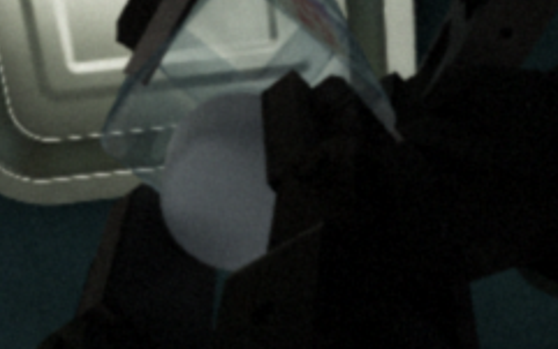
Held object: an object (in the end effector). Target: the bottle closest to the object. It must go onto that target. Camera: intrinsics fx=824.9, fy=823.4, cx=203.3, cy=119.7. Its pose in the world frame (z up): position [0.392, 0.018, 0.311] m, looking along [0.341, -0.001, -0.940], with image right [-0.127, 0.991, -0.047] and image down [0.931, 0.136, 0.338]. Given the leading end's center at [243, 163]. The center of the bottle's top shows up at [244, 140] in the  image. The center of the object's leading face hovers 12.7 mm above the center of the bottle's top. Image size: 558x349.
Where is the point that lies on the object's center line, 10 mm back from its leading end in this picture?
[243, 188]

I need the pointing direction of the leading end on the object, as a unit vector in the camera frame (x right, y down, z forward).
[0.05, -0.39, 0.92]

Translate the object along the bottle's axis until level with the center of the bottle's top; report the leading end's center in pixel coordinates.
[243, 139]

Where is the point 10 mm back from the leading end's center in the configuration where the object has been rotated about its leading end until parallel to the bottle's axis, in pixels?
[243, 185]

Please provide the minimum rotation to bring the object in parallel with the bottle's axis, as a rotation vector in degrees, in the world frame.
[0, -3, 0]

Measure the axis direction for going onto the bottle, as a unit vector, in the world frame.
[0.00, 0.00, -1.00]
